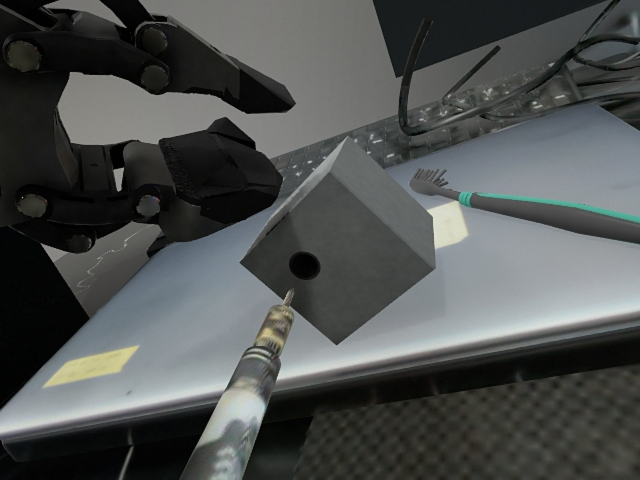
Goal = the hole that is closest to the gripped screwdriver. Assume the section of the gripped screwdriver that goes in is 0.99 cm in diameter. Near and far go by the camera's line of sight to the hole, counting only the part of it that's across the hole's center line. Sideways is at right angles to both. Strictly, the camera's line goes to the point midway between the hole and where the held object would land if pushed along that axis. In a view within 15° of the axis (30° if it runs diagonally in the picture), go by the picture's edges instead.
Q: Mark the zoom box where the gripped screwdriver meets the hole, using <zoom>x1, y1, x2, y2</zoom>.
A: <zoom>220, 240, 350, 370</zoom>
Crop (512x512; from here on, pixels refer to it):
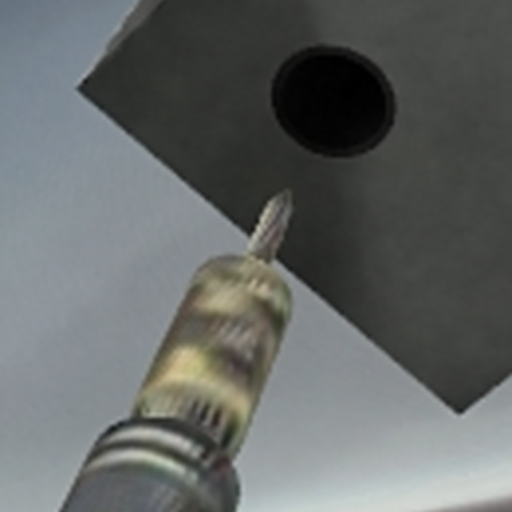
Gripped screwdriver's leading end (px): [288, 189]
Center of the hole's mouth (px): [333, 102]
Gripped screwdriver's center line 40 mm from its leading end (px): [177, 446]
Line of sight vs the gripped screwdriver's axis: 36°
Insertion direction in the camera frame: [0.18, -0.43, 0.88]
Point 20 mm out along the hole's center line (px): [288, 206]
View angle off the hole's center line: 32°
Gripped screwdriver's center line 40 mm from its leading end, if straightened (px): [178, 437]
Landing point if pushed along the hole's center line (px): [296, 169]

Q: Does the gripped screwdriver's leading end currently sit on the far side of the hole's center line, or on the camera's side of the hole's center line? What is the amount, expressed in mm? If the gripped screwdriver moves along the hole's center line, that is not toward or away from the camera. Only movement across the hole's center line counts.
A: Far side, 9.3 mm

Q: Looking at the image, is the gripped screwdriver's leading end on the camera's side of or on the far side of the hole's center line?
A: Far side
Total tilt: 1°
